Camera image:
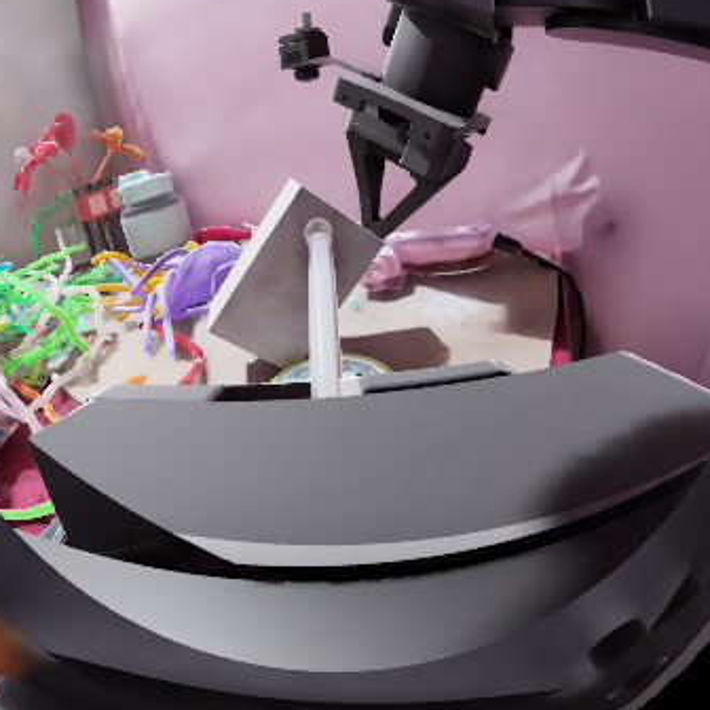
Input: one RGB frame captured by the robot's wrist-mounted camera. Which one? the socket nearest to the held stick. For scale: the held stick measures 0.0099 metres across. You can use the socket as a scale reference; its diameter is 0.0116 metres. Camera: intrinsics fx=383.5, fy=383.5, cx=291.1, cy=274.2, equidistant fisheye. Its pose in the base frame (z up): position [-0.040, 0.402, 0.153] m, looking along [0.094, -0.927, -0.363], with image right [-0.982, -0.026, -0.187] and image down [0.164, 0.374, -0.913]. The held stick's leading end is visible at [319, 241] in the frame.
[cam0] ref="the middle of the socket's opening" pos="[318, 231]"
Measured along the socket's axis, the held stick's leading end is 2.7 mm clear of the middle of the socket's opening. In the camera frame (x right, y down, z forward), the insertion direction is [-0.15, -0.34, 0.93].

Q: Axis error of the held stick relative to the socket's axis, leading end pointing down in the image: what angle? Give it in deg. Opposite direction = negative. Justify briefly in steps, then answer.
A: Leading end at [319, 241]
50 mm back along its center line: [324, 339]
If it were straight, that would be at [355, 284]
The difference has a component of 60.5 px down in the image
At about 2.85 px/mm, that's 60.5 / 2.85 = 21.2 mm
Its back end leans asin(21.2 / 50) = 25° that way, so its leading end points up in the image
Final answer: -25

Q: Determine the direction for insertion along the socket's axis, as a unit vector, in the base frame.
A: [0.18, -0.98, 0.00]

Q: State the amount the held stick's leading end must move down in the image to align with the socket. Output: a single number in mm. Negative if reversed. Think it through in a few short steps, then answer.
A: Leading end at [319, 241], socket at [318, 231]
Gap along the axis ≈ 2.7 mm
Pushed straight in, it lands at [318, 239]
Its miss has a component of 8.7 px down in the image
Scale that way ≈ 2.27 px/mm
Offset = 8.7 / 2.27 = 3.8 mm
Final answer: -3.8

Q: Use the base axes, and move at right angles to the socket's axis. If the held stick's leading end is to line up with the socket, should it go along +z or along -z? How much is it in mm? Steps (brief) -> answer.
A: Move right ≈ -0.3 mm, along [-0.97, -0.17, -0.19]
Move down in the image ≈ -3.9 mm, along [0.19, 0.03, -0.98]
z: -0.3 × -0.19 + -3.9 × -0.98 = 3.9 mm
Final answer: +z, 3.9 mm

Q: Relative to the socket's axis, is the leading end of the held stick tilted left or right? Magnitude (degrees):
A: Right, 9°

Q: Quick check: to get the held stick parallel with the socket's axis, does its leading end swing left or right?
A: Left

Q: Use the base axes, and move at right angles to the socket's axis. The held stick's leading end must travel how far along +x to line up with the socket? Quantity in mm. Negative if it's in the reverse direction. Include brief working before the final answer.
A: Move right ≈ -0.3 mm, along [-0.97, -0.17, -0.19]
Move down in the image ≈ -3.9 mm, along [0.19, 0.03, -0.98]
x: -0.3 × -0.97 + -3.9 × 0.19 = -0.4 mm
Final answer: -0.4

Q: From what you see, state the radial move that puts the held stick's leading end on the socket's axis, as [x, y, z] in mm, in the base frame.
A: [-0.4, -0.1, 3.8]

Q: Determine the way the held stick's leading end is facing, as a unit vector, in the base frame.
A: [-0.07, -0.92, 0.39]
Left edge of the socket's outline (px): [304, 231]
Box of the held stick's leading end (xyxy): [308, 232, 331, 250]
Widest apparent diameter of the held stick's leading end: 24 px
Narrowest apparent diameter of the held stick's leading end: 18 px
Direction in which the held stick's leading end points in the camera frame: [0.02, -0.71, 0.70]
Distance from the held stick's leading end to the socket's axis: 3.9 mm
